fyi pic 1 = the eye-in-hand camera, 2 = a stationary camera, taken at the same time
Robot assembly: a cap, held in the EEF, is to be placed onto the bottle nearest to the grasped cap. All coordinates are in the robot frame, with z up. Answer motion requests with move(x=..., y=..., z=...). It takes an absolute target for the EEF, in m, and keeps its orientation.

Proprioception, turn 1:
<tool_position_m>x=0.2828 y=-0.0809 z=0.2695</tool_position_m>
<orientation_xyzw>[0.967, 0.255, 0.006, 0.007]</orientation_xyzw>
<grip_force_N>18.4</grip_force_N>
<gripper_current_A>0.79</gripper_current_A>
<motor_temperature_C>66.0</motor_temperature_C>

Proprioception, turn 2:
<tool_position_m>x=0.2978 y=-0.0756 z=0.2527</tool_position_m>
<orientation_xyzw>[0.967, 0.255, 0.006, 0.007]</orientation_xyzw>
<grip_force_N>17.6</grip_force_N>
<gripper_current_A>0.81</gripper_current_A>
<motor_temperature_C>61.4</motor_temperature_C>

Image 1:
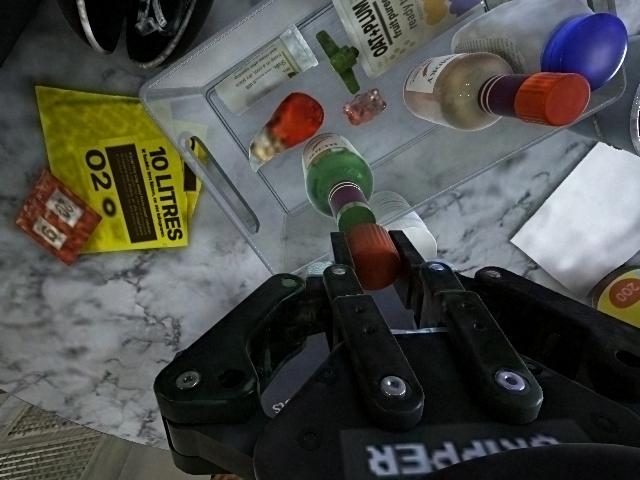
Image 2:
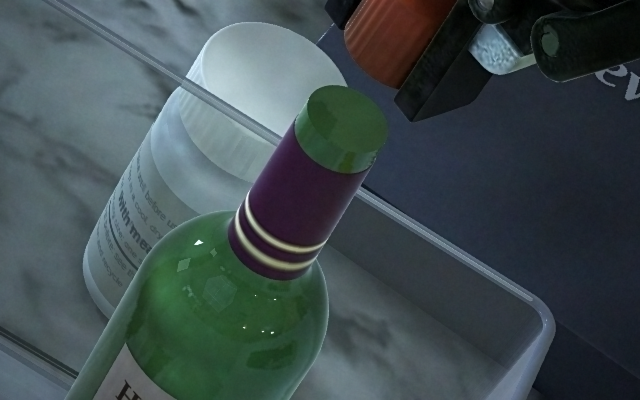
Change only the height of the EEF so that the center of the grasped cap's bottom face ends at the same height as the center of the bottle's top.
move(x=0.2978, y=-0.0756, z=0.2305)
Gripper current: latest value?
0.81 A
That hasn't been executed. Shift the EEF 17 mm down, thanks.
move(x=0.2978, y=-0.0756, z=0.2357)
